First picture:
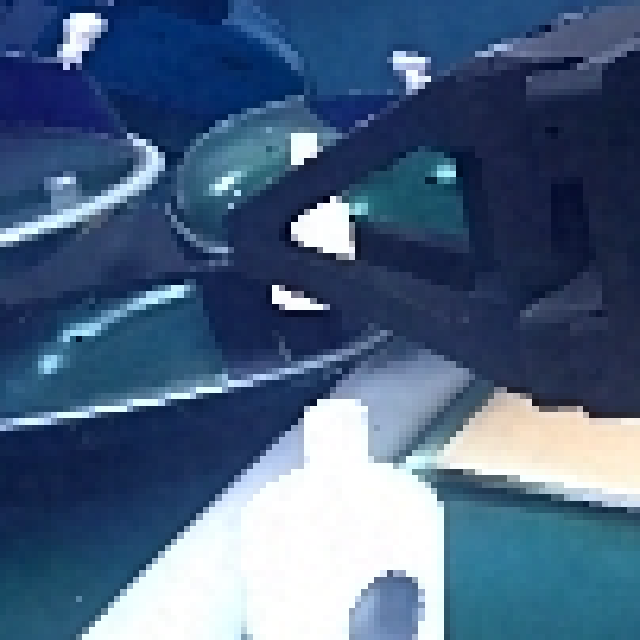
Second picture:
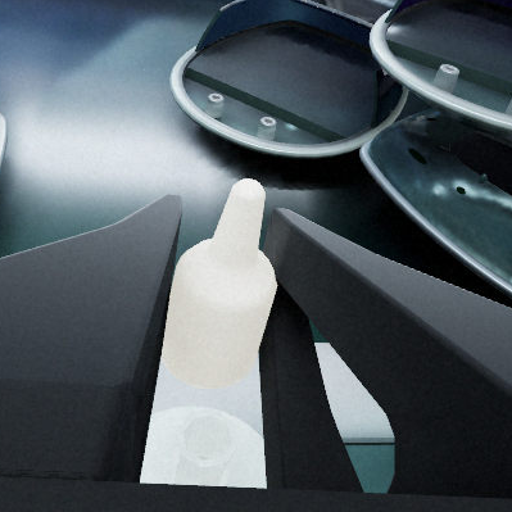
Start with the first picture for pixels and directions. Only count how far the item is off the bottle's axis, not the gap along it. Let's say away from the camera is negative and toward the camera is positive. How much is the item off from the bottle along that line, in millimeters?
+2.7 mm
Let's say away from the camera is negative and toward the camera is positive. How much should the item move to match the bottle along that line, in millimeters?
-2.7 mm
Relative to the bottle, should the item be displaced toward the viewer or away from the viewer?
Away from the viewer
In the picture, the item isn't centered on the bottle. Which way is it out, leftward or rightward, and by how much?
Leftward, 2.0 mm
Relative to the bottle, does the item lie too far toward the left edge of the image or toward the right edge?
It lies too far toward the left edge.
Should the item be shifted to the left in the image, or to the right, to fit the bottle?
It should be shifted to the right.
